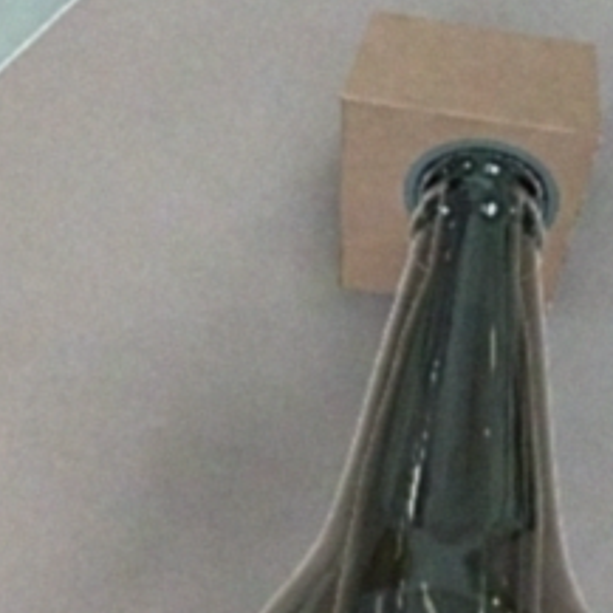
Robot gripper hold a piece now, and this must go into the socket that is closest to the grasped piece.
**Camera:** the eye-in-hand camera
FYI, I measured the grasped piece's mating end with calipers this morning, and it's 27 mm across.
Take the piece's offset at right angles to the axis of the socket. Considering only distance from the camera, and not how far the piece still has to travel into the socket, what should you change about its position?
Move it farther from the camera
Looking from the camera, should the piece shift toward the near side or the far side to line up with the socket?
Far side
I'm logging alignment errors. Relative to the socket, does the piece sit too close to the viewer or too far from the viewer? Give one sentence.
It sits too close to the viewer.
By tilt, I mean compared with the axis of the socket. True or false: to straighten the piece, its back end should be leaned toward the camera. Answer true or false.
true
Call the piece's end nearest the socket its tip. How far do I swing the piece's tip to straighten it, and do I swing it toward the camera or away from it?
5°, away from the camera
